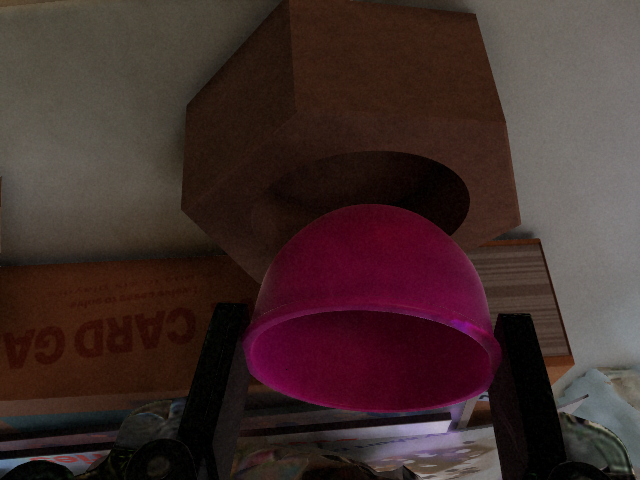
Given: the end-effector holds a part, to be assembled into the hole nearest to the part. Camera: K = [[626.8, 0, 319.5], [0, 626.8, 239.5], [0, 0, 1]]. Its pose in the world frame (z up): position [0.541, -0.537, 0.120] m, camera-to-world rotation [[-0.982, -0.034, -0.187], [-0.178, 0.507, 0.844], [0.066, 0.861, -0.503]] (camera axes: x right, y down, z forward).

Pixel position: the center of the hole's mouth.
(360, 219)
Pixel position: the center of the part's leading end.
(373, 242)
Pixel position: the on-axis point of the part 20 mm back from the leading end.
(370, 311)
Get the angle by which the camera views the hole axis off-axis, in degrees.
58
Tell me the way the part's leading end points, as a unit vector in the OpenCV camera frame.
[0.08, -0.82, 0.56]
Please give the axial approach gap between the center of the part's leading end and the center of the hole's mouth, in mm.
5.2
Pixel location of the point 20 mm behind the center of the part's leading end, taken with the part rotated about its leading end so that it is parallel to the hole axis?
(382, 313)
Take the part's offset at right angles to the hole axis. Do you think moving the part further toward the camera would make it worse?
No
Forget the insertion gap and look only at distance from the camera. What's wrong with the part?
Too far from the camera.
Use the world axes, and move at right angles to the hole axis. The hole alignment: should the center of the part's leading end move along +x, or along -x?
+x
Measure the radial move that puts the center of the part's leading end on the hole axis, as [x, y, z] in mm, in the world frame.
[3.7, -2.7, 0.0]
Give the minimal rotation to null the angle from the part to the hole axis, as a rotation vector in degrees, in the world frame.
[-3, -9, 0]
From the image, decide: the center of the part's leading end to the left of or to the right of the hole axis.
Right
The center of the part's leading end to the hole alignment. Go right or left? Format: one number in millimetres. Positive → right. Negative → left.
-2.7
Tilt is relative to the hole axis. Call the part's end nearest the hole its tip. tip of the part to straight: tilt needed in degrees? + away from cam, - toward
-5°
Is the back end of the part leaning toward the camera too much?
Yes
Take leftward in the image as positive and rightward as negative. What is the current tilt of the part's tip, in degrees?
-8°
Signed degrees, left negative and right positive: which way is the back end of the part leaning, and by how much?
-8°
